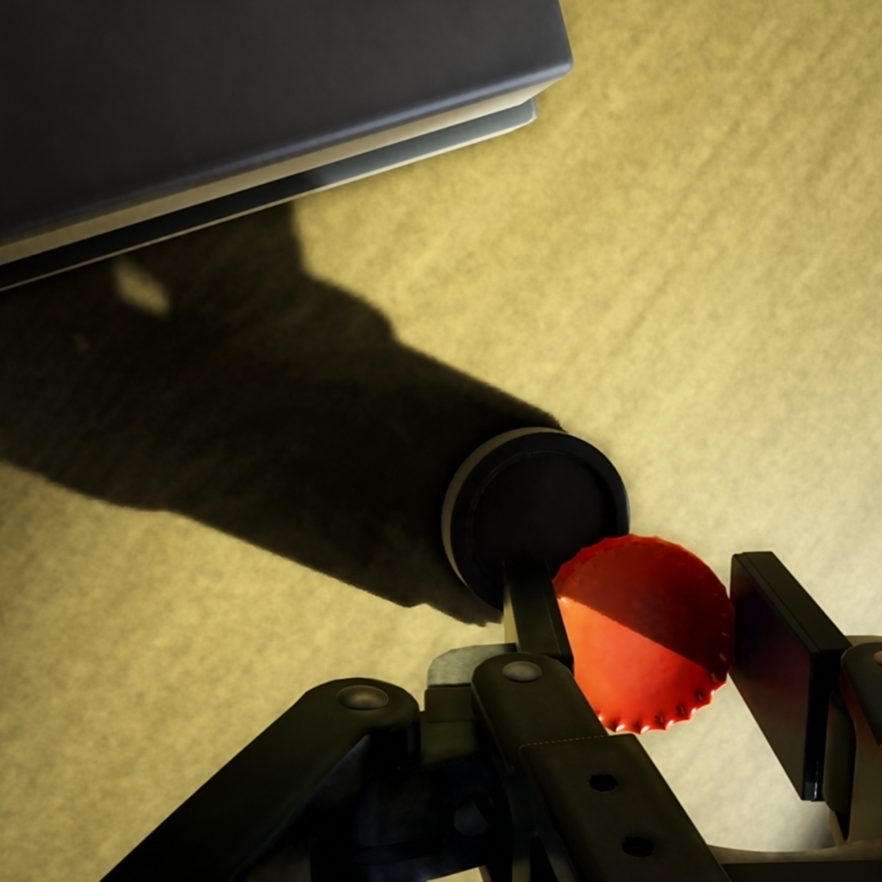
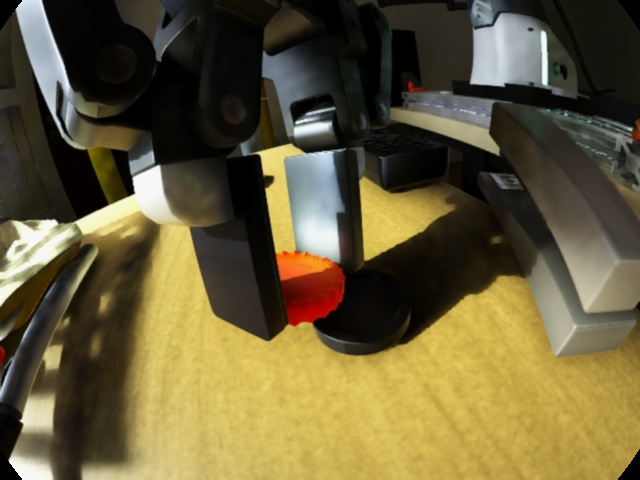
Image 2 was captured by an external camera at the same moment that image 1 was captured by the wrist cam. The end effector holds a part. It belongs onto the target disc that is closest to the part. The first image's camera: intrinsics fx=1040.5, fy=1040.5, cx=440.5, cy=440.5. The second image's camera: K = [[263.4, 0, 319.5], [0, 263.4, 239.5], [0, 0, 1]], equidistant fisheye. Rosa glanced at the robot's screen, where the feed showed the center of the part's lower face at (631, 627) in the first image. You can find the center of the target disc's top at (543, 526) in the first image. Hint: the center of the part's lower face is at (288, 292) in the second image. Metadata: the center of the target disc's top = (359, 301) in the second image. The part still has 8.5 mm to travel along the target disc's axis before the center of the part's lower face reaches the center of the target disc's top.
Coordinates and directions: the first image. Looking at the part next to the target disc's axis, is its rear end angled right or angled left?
Left

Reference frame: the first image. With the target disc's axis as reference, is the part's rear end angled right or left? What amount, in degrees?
13 degrees left

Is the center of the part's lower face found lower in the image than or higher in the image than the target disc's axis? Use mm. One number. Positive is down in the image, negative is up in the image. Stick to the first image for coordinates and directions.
16

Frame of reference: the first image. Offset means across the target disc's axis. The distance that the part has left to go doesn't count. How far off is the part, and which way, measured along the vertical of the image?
16 mm toward the bottom

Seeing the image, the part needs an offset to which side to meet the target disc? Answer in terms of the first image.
The left

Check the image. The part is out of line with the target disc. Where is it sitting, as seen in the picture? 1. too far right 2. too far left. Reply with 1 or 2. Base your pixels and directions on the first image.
1

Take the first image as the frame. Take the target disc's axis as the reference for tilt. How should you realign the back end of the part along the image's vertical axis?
Tilt it down

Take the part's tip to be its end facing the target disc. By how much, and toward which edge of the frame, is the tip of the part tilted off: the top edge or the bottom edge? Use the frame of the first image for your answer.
2° toward the bottom edge
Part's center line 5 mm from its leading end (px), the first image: (637, 637)
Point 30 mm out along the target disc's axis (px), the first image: (616, 577)
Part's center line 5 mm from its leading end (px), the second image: (287, 277)
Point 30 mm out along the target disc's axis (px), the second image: (349, 214)
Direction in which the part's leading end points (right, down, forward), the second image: [0.01, 0.93, 0.38]
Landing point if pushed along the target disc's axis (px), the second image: (295, 311)
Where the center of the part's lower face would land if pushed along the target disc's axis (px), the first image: (610, 611)
